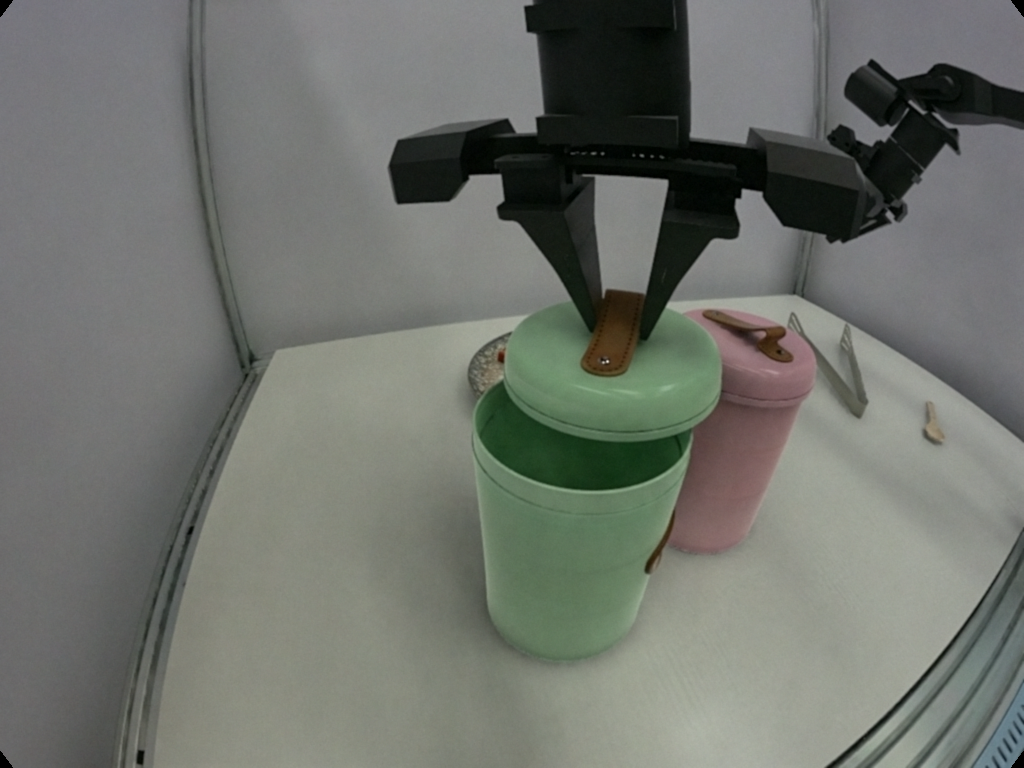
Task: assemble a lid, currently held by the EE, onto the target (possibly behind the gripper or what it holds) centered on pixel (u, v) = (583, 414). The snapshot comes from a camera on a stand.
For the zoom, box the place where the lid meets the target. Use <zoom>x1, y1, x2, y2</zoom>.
<zoom>410, 200, 800, 590</zoom>
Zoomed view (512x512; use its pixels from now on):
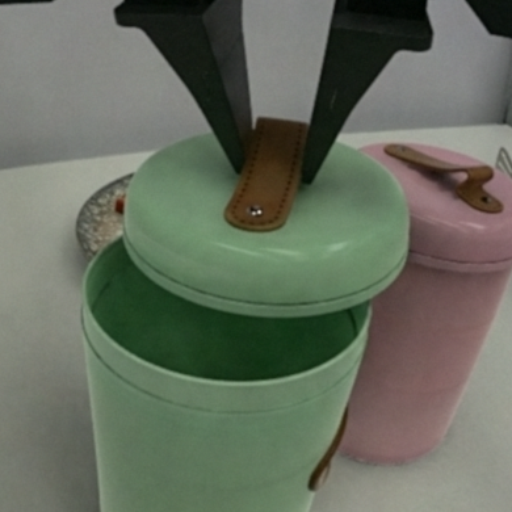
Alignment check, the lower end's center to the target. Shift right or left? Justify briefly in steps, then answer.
Lower end at (266, 225), target at (228, 281)
Gap along the axis ≈ 7.0 mm
Pushed straight on, it lands at (264, 240)
Its miss has a component of 32.0 px right
Scale that way ≈ 2.64 px/mm
Offset = 32.0 / 2.64 = 12.1 mm
So: left
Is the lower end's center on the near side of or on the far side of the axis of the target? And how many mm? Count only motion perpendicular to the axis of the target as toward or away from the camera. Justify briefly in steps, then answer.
Lower end at (266, 225), target at (228, 281)
Gap along the axis ≈ 7.0 mm
Pushed straight on, it lands at (264, 240)
Its miss has a component of 43.7 px to the far side
Scale that way ≈ 1.41 px/mm
Offset = 43.7 / 1.41 = 31.0 mm
So: far side, 31.0 mm
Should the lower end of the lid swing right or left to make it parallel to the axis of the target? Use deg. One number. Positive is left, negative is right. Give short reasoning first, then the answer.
Lower end at (266, 225)
30 mm back along its center line: (270, 155)
If it were straight, that would be at (273, 154)
The difference has a component of 2.6 px left
At about 2.69 px/mm, that's 2.6 / 2.69 = 1.0 mm
Its upper end leans asin(1.0 / 30) = 2° that way, so its lower end points right
So: 2
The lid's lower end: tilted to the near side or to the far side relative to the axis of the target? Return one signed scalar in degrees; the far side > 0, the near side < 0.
2
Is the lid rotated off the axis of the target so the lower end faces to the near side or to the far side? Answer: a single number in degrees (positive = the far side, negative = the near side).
2
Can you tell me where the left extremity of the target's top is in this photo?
(86, 265)
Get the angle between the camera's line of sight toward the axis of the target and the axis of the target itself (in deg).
56°
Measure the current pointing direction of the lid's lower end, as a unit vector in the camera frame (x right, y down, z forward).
[0.06, 0.84, 0.54]
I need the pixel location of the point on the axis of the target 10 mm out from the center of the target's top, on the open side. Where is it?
(230, 257)
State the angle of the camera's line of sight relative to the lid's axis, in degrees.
59°
